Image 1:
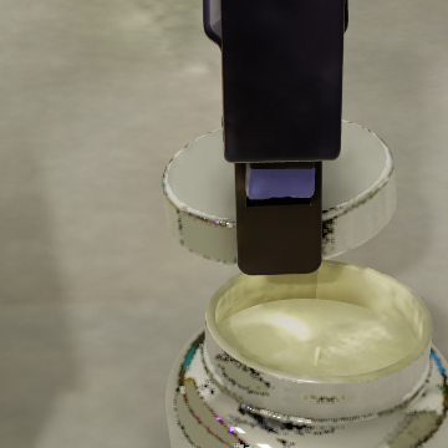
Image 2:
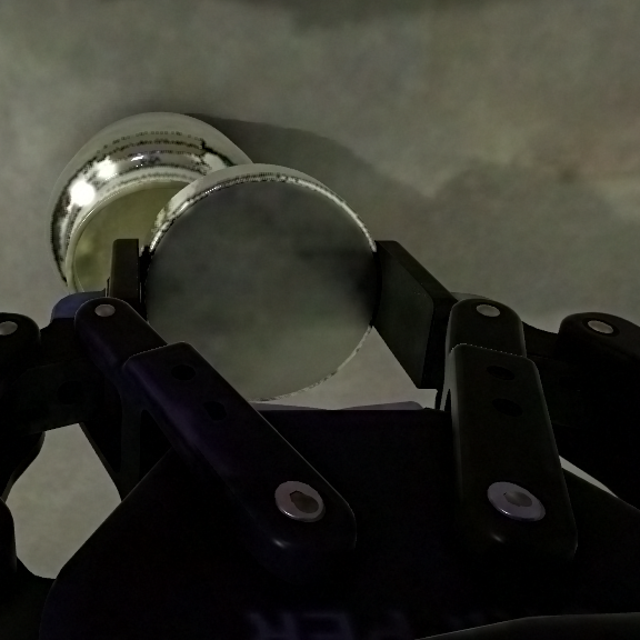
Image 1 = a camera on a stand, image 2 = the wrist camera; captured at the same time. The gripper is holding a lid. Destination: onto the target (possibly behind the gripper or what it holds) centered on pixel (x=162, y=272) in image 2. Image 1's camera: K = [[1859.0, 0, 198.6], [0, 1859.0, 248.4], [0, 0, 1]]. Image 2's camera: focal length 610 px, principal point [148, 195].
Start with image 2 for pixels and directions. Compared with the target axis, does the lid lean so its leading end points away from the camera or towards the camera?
Away

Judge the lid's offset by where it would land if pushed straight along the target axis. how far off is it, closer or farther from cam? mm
closer, 5.1 mm

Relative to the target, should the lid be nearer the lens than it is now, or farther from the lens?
Farther

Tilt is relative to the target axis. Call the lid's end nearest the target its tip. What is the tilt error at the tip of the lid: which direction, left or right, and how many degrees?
Left, 2°

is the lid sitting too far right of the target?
yes

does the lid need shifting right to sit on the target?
no

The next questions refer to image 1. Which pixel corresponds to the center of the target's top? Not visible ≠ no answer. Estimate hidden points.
[319, 315]

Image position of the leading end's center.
[281, 207]

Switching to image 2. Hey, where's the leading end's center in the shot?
[251, 275]

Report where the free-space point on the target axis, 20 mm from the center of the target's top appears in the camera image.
[165, 307]

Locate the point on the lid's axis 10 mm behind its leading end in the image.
[258, 289]

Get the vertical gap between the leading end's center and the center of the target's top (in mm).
19.6

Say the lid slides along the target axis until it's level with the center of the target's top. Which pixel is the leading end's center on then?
[241, 243]

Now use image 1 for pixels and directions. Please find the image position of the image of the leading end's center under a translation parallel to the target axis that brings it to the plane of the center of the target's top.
[277, 268]

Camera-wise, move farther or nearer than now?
Nearer

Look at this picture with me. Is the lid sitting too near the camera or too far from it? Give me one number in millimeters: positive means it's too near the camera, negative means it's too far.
-22.8 mm
